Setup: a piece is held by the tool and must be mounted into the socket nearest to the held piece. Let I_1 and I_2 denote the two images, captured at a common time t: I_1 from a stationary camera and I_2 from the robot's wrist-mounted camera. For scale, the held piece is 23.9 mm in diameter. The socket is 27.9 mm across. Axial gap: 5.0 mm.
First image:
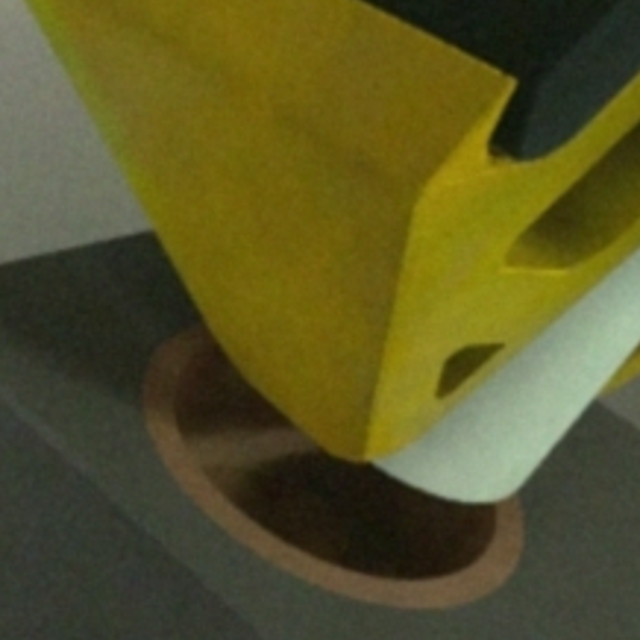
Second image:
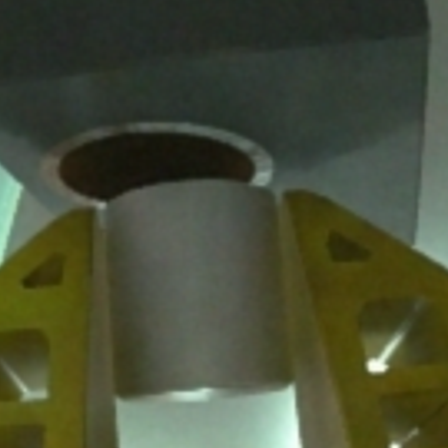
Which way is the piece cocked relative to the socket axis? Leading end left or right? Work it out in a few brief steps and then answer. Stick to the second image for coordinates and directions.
Leading end at [190, 206]
20 mm back along its center line: [201, 351]
If it were straight, that would be at [192, 349]
The difference has a component of 9.3 px right
At about 7.56 px/mm, that's 9.3 / 7.56 = 1.2 mm
Its tail end leans asin(1.2 / 20) = 3° that way, so its leading end points left
So: Left
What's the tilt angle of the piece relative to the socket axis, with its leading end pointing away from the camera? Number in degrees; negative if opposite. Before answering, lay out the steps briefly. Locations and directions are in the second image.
If it were straight, the piece would be seen about 69° from end-on
It's seen about 74° from end-on
Its tail end leans 74 - 69 = 5° away from the camera, so its leading end points towards the camera
So: -5
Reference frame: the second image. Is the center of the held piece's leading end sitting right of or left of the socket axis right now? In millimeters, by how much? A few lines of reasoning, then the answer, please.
Leading end at [190, 206], socket at [156, 174]
Gap along the axis ≈ 5.0 mm
Pushed straight in, it lands at [189, 173]
Its miss has a component of 33.0 px right
Scale that way ≈ 7.14 px/mm
Offset = 33.0 / 7.14 = 4.6 mm
So: Right, 4.6 mm
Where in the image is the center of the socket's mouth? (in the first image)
[339, 442]
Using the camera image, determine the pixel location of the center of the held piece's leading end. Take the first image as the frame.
[402, 387]
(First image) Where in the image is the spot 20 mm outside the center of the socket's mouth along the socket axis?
[452, 234]
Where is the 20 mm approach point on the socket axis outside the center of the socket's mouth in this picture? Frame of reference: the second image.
[157, 313]
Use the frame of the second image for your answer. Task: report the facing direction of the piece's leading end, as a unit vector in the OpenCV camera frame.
[-0.09, -0.96, 0.25]
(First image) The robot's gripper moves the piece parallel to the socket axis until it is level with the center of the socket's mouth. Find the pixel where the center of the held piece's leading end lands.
[376, 433]
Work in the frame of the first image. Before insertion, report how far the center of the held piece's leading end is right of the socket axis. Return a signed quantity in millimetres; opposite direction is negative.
+2.2
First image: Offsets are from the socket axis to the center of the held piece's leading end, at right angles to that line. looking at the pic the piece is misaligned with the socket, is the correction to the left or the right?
to the left
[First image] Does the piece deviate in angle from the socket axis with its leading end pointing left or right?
Left
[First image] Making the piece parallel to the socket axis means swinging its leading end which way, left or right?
Right
